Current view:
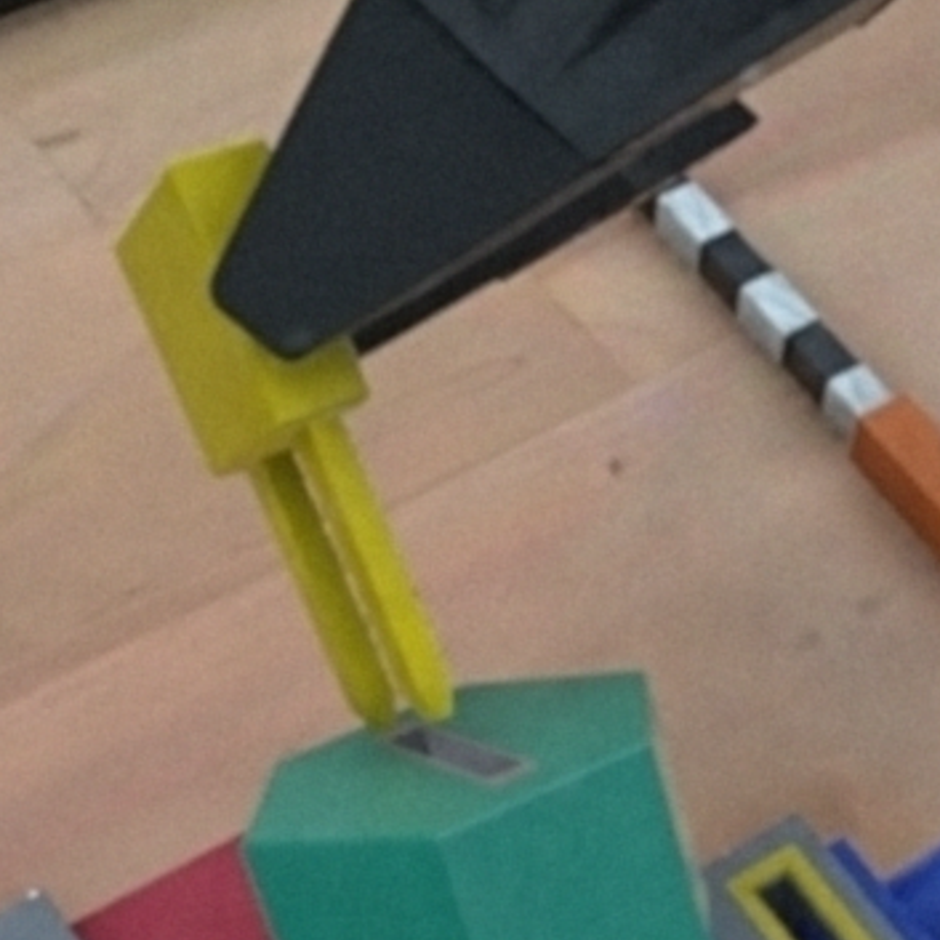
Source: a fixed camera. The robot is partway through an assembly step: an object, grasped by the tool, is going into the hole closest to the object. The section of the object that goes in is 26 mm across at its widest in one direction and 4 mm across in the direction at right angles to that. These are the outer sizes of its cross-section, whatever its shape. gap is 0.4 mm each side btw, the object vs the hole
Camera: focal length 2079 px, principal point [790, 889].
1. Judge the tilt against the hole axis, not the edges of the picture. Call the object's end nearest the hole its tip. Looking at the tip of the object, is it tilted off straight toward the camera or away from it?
Toward

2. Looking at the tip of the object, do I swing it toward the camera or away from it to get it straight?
Away

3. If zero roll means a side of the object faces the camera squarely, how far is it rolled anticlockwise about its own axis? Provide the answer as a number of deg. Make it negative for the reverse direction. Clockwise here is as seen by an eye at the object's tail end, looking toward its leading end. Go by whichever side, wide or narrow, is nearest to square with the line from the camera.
18

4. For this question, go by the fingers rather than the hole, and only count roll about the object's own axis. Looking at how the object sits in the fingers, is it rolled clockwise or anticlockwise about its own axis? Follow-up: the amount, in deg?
anticlockwise, 10°

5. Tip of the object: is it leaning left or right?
Right.

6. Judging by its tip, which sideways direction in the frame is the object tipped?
Right
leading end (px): [411, 724]
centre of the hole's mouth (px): [452, 751]
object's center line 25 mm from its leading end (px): [320, 512]
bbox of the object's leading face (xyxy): [369, 712, 458, 736]
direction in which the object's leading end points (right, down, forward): [0.36, 0.91, 0.19]
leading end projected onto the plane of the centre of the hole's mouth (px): [423, 760]
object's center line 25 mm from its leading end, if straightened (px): [341, 508]
